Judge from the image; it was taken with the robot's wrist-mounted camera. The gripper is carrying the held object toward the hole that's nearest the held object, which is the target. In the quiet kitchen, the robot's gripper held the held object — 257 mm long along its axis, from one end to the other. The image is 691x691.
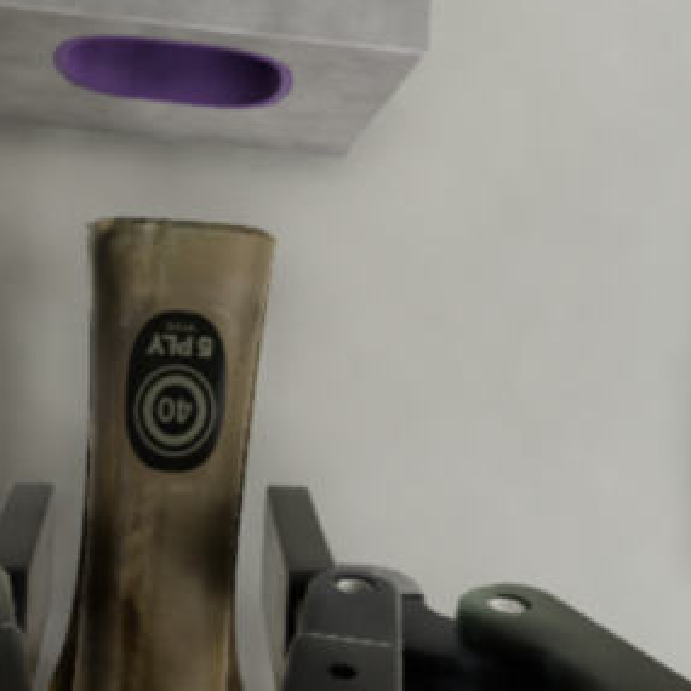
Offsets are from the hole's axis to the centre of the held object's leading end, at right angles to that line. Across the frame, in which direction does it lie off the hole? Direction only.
right
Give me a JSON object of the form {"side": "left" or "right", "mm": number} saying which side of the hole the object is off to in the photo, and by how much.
{"side": "right", "mm": 4.1}
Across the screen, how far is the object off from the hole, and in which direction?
4.1 mm to the right
